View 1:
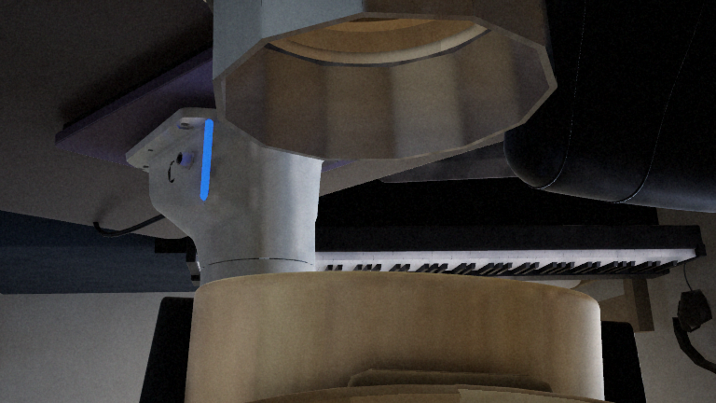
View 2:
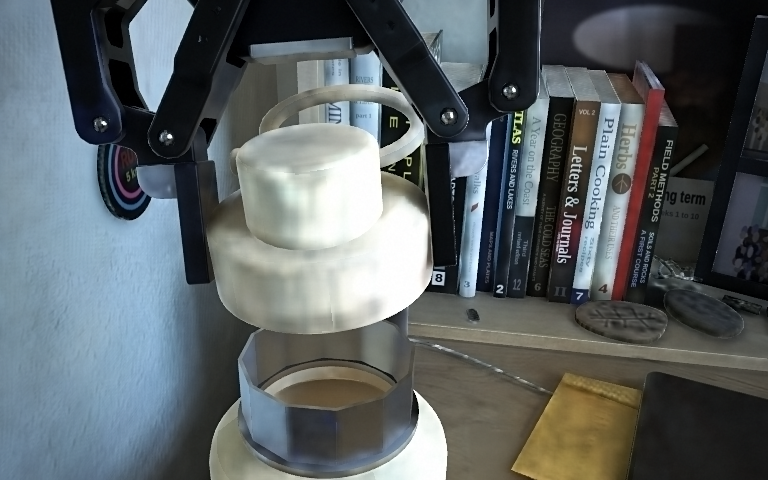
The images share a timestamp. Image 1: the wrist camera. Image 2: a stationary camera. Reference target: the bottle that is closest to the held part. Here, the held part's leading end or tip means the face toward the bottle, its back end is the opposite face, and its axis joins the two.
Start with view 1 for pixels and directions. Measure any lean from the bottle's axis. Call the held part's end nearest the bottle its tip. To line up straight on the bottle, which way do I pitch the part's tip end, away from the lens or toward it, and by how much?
Away from the lens, 2°
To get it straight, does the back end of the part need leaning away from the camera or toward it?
Toward the camera
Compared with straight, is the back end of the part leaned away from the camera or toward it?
Away from the camera
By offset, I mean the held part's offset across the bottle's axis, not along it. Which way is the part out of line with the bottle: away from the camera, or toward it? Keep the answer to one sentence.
It is out of line away from the camera.
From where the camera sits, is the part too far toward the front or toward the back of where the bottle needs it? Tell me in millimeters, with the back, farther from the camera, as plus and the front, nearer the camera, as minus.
+6 mm
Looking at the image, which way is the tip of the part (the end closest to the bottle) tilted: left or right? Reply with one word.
right
